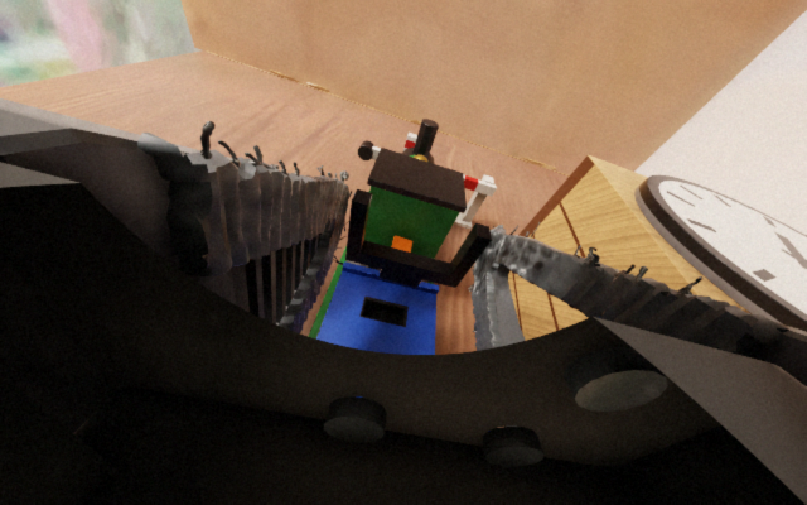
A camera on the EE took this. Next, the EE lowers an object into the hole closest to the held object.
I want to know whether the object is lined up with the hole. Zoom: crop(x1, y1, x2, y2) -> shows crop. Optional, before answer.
crop(280, 210, 450, 380)
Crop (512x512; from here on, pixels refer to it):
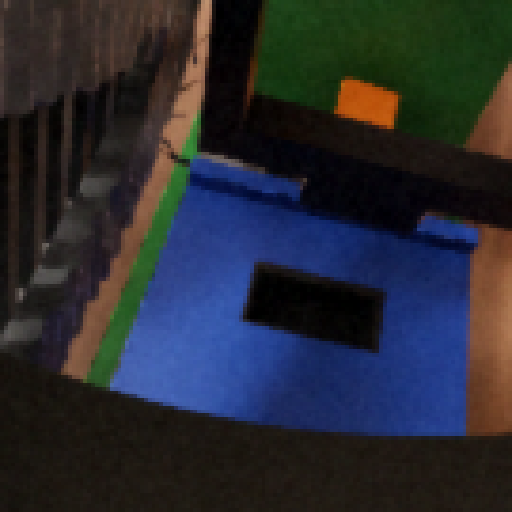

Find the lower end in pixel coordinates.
(356, 207)

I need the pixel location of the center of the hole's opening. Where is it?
(316, 305)

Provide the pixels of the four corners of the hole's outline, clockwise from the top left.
(260, 266), (379, 295), (373, 346), (247, 316)

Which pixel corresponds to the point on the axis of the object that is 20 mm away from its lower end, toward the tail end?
(387, 131)

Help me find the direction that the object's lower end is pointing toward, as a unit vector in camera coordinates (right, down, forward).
[-0.24, 0.64, 0.72]

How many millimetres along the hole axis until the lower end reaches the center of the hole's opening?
14.6 mm

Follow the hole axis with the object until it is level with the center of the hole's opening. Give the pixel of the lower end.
(338, 252)

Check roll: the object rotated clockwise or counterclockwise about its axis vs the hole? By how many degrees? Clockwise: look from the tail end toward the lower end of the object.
0°

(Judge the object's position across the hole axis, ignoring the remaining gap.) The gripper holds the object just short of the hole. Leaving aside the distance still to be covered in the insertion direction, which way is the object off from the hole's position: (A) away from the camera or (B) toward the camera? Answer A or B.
A

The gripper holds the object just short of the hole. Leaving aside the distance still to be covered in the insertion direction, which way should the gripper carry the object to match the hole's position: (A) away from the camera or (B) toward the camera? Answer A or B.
B
